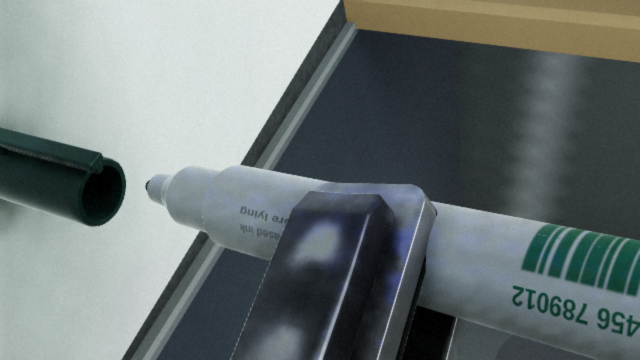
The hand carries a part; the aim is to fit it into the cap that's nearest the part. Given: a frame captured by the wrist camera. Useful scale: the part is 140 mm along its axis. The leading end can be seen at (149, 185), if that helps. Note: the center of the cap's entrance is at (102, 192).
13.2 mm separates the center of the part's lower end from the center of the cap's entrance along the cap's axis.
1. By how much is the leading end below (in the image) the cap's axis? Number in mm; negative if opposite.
-5
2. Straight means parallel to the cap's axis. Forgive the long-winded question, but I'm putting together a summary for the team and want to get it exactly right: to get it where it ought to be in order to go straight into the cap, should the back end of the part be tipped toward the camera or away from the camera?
Away
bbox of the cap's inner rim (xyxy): [81, 165, 122, 220]
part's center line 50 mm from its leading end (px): (306, 223)
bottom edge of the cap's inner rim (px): (94, 220)
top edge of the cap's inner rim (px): (110, 165)
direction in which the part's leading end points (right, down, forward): [-0.76, -0.14, 0.63]
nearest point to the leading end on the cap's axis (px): (145, 204)
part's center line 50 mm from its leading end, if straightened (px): (339, 235)
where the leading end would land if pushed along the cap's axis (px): (106, 174)
